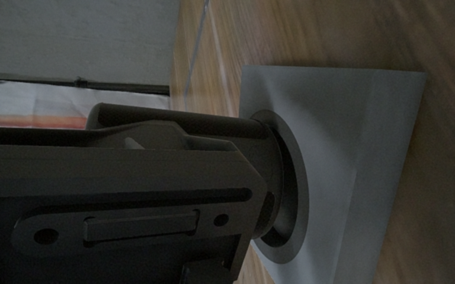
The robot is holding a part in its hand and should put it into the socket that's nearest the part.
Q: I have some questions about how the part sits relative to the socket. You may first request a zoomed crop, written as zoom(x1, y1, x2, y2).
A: zoom(160, 24, 420, 284)
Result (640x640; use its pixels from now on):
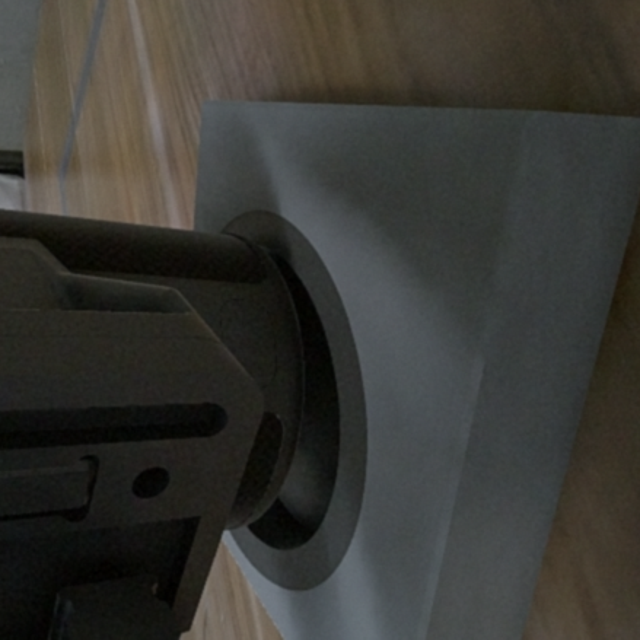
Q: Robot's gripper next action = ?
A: Tilt the part's back end 5° down in the image and 4° away from the camera, pivoting on its leading end. Move the part 5 mm down in the image and 5 mm towards the camera. Then guide it straight in.
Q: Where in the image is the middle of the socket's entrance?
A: (254, 392)
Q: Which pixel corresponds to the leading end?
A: (228, 377)
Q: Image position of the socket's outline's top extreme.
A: (238, 249)
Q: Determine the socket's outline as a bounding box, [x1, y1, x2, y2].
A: [199, 245, 340, 549]
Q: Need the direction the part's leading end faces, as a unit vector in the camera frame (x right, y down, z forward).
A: [0.93, 0.07, 0.37]
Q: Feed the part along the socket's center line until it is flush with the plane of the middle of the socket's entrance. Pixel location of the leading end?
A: (244, 375)
